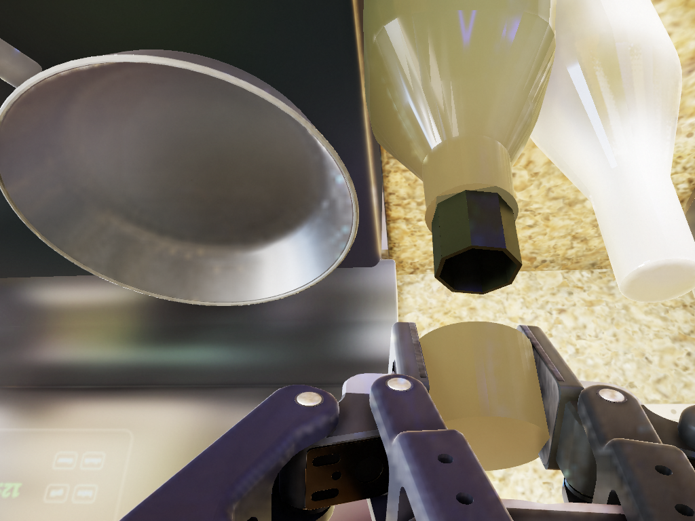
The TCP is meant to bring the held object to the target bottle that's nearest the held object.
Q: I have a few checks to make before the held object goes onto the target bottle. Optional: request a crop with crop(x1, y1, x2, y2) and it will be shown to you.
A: crop(300, 201, 620, 521)
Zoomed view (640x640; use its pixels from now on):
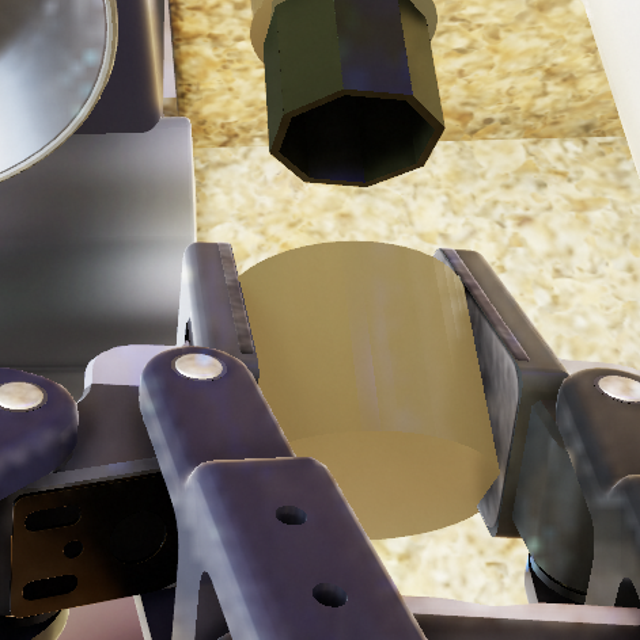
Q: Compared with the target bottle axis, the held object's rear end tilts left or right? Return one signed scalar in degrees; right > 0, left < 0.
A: 1
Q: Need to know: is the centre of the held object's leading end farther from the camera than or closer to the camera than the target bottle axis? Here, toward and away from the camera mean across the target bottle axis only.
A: Closer
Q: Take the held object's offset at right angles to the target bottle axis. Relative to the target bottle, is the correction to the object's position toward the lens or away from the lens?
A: Away from the lens
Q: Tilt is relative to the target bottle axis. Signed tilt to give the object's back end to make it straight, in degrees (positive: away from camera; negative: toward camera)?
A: +4°
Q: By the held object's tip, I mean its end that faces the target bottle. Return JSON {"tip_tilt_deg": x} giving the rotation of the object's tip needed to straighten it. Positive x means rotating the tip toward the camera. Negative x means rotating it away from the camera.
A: {"tip_tilt_deg": 4}
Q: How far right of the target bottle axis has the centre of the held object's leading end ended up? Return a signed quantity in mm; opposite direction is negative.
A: -4
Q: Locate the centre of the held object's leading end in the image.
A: [341, 305]
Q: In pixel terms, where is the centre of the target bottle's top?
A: [355, 141]
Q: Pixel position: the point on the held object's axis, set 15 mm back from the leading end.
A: [352, 409]
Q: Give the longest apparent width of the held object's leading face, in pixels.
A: 244
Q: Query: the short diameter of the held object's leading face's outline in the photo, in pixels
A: 126
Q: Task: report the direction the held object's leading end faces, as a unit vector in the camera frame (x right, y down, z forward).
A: [0.04, -0.76, 0.65]
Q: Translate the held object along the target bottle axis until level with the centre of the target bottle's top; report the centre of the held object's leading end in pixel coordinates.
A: [322, 116]
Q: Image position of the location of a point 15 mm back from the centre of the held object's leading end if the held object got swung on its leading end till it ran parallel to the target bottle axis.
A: [351, 412]
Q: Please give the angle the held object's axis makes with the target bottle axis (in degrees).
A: 4
